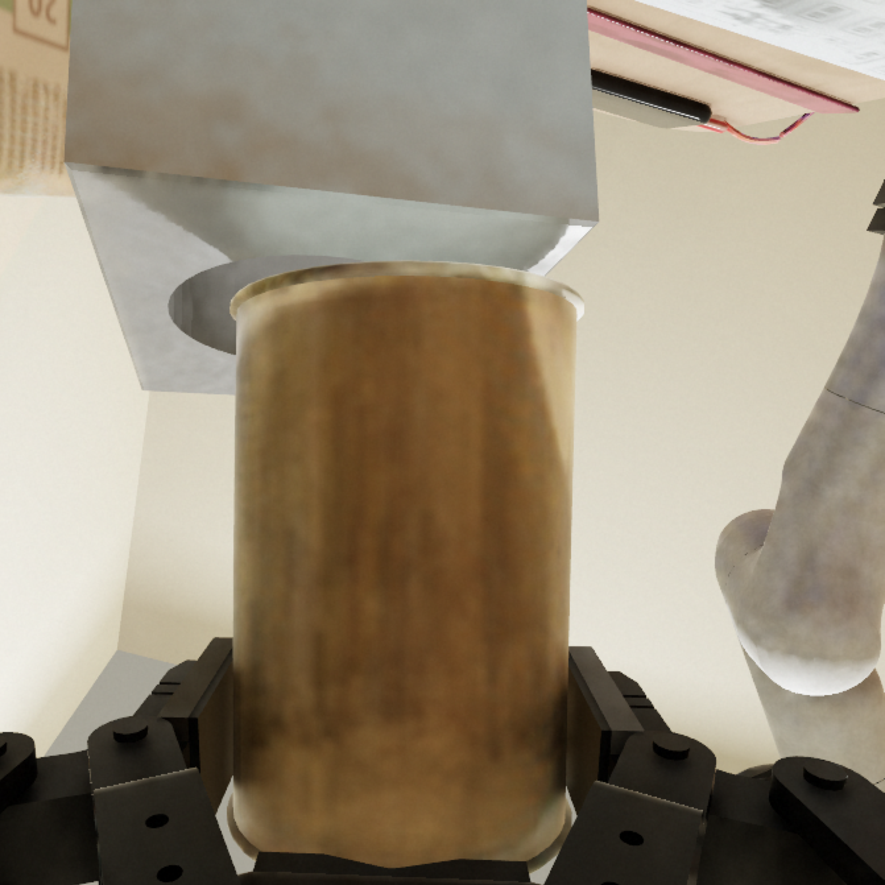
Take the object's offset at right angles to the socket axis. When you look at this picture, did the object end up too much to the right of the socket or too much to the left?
right

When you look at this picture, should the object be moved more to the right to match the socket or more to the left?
left

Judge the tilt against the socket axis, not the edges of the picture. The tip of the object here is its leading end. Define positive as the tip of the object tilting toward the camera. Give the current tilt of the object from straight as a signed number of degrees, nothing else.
10

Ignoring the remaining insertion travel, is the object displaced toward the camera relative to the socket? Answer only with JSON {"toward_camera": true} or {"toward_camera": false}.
{"toward_camera": true}

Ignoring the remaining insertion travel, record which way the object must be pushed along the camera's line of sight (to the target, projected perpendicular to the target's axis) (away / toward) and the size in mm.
Away, 35.0 mm
